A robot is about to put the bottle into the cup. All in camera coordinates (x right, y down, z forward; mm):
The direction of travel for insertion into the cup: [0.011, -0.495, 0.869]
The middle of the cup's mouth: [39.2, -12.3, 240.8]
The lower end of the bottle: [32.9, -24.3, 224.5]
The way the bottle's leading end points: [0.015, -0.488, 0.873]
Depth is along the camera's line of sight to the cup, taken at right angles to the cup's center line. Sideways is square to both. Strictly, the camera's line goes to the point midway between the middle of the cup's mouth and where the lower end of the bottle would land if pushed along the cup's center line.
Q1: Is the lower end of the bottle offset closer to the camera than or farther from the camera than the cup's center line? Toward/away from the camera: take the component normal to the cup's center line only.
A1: Closer
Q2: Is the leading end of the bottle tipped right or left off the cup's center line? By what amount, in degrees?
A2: 0 degrees
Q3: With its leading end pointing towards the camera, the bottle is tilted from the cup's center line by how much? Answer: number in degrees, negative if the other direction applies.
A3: -1
